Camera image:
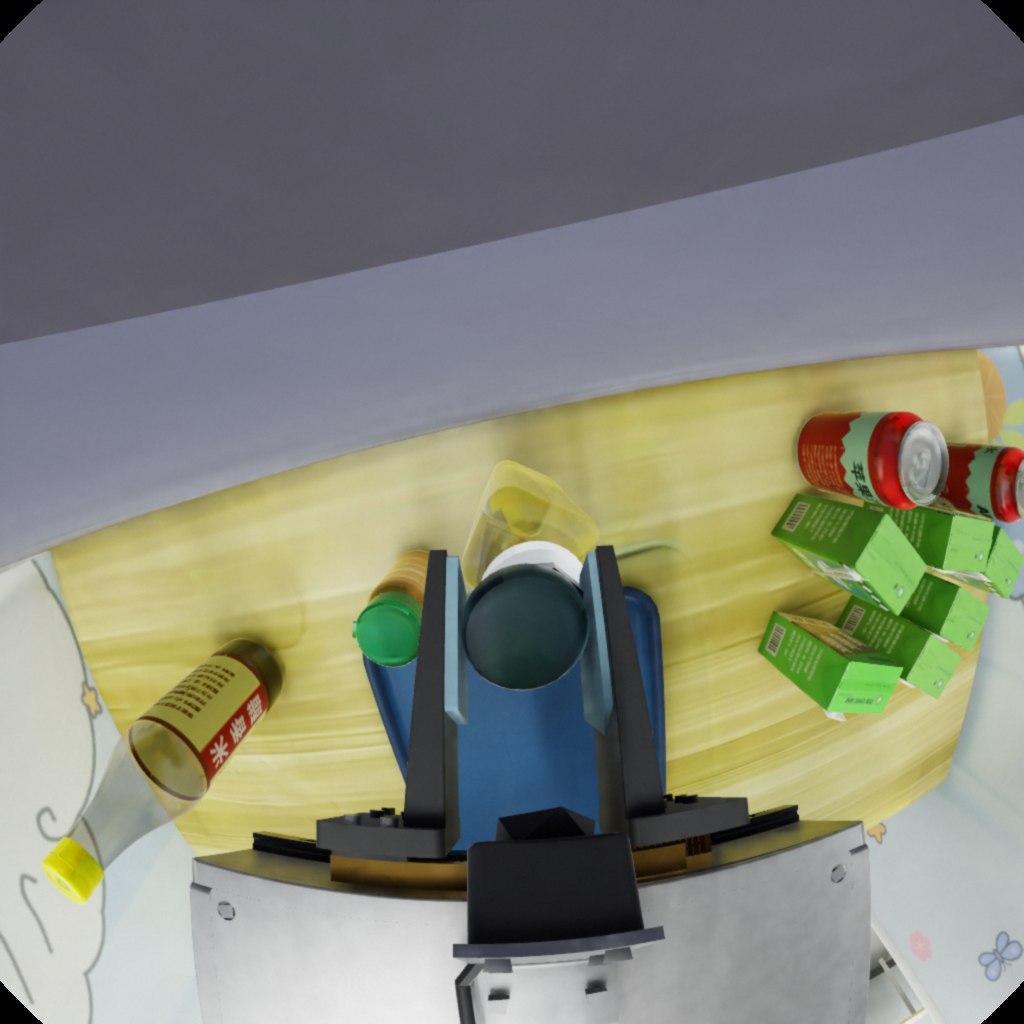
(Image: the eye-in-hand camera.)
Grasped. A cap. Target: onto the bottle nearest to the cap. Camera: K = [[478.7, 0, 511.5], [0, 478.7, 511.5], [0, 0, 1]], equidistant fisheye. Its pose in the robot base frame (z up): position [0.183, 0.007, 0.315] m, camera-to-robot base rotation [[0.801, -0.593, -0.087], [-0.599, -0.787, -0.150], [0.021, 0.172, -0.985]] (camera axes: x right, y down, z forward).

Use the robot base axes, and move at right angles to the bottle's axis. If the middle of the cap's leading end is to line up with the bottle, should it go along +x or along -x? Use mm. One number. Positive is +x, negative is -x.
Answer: 3.8
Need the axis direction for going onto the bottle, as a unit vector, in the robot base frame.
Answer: [0.00, 0.00, -1.00]
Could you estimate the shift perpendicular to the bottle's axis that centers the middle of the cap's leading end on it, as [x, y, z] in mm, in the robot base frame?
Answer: [3.8, -1.8, 0.0]
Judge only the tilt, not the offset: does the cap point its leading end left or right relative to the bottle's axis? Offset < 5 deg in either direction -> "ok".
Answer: ok
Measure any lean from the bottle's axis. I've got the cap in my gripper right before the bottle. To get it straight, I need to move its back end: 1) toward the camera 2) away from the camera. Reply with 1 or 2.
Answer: 2
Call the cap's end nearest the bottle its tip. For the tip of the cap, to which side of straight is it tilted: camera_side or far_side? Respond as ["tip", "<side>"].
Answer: ["tip", "far_side"]
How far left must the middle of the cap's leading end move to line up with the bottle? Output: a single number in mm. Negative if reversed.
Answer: -4.2
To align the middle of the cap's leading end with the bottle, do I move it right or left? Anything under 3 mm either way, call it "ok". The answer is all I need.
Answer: right
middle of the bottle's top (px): (538, 614)
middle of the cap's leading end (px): (523, 623)
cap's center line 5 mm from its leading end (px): (524, 629)
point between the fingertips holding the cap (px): (520, 576)
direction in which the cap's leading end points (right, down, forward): [-0.03, -0.08, 1.00]
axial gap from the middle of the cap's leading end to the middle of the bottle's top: 4.2 mm
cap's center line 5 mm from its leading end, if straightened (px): (524, 631)
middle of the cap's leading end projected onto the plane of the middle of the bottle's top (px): (522, 617)
